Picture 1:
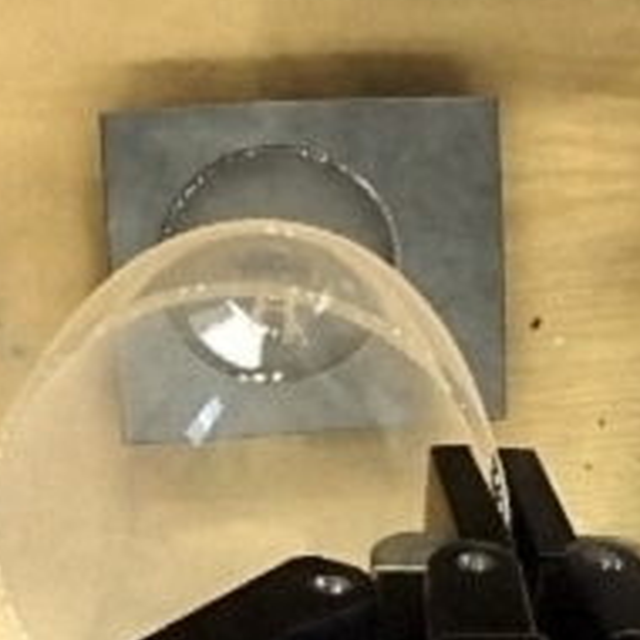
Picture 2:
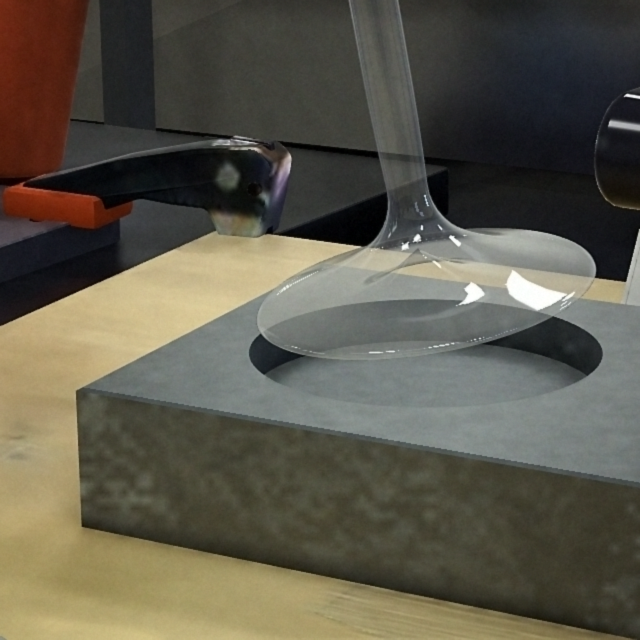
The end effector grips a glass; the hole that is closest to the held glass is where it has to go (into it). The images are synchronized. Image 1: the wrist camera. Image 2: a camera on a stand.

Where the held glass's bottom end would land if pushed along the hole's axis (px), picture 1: (276, 264)
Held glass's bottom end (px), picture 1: (280, 266)
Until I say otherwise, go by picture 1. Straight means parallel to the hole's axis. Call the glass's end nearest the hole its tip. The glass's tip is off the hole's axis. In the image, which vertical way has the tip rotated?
Up
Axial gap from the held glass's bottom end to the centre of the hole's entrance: 13.1 mm
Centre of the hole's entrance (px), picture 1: (277, 265)
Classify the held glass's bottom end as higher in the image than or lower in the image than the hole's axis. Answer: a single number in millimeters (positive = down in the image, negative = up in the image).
-0.4
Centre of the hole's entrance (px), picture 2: (425, 349)
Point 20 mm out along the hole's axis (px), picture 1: (282, 269)
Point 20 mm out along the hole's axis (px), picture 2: (425, 267)
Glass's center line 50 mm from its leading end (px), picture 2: (390, 90)
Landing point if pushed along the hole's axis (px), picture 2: (425, 349)
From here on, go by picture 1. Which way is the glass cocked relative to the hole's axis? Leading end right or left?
Right
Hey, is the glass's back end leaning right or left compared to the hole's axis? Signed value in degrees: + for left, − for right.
7
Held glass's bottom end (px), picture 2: (425, 295)
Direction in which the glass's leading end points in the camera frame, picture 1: [0.04, -0.32, 0.95]
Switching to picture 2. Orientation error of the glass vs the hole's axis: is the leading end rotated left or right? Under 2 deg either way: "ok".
Right
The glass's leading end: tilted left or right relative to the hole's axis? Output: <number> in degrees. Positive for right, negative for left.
9
